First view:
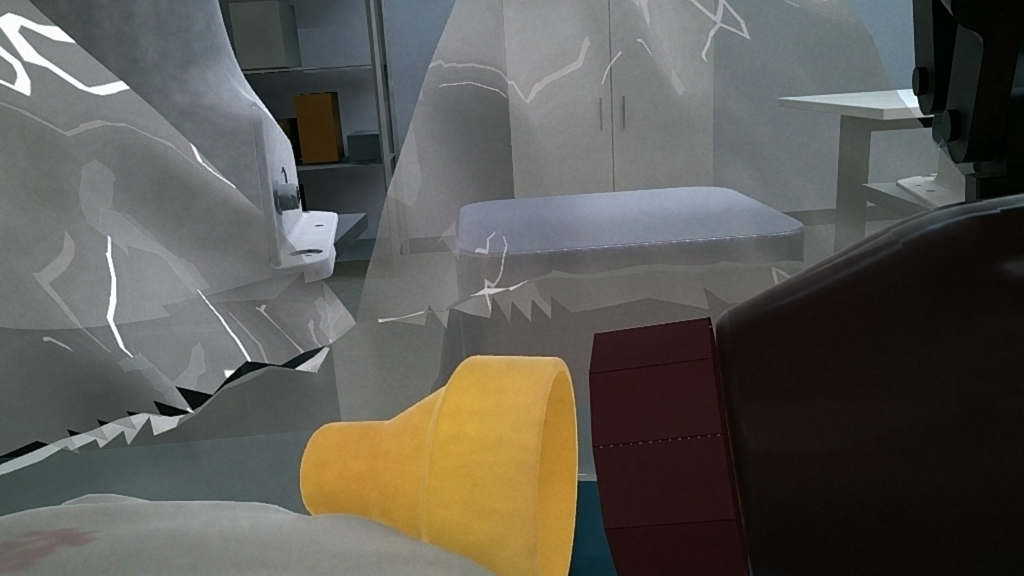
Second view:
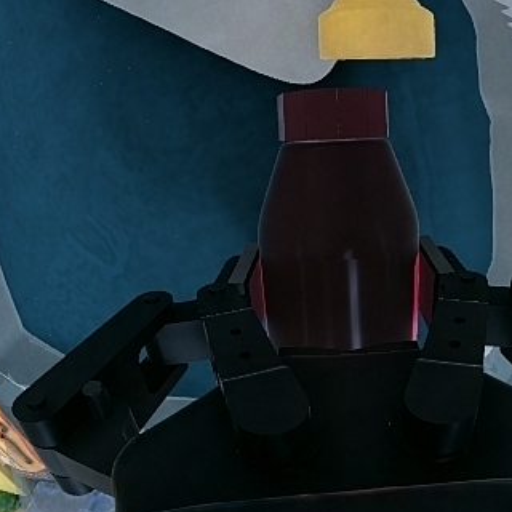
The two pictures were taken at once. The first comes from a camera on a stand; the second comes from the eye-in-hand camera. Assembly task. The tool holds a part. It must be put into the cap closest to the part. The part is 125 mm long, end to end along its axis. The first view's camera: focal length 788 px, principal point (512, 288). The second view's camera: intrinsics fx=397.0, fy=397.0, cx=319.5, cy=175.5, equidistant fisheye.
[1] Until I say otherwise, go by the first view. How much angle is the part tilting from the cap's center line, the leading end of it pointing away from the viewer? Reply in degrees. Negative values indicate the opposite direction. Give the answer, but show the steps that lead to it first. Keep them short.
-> If it were straight, the part would be seen about 85° from end-on
It's seen about 81° from end-on
Its back end leans 85 - 81 = 4° toward the viewer, so its leading end points away from the viewer
Answer: 4

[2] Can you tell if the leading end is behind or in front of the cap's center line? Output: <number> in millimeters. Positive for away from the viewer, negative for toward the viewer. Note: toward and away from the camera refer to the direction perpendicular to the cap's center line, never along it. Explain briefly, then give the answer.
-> The first view: leading end at (618, 459), cap at (559, 484)
The second view: leading end at (332, 93), cap at (377, 57)
Let g be the gap along the axis, d the offset away from the first view's camera, and s the offset downward in the first view
s ≈ -4.1 mm
In the first view it looks 8.2 mm out along the axis: 0.99 g + 0.17 d = 8.2
In the second view it looks -15.5 mm across the axis (right is positive): 0.8 d - 0.61 s = -15.5
Solving: g = 12.1 mm, d = -22.5 mm
Answer: -22.5

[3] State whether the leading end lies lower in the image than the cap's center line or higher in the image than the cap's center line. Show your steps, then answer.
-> Leading end at (618, 459), cap at (559, 484)
Gap along the axis ≈ 12.1 mm
Pushed straight in, it lands at (534, 455)
Its miss has a component of 27.1 px toward the top of the picture
Scale that way ≈ 6.54 px/mm
Offset = 27.1 / 6.54 = 4.1 mm
Answer: Higher

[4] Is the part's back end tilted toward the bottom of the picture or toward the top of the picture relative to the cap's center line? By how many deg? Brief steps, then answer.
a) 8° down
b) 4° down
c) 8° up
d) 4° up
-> Leading end at (618, 459)
30 mm back along its center line: (846, 438)
If it were straight, that would be at (847, 471)
The difference has a component of 32.4 px toward the top of the picture
At about 7.79 px/mm, that's 32.4 / 7.79 = 4.2 mm
Its back end leans asin(4.2 / 30) = 8° that way, so its leading end points toward the bottom of the picture
Answer: c
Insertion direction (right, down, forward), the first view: [-0.97, 0.00, 0.23]
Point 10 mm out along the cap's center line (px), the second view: (378, 84)
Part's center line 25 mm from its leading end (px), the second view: (335, 167)
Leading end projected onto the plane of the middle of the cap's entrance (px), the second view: (330, 57)
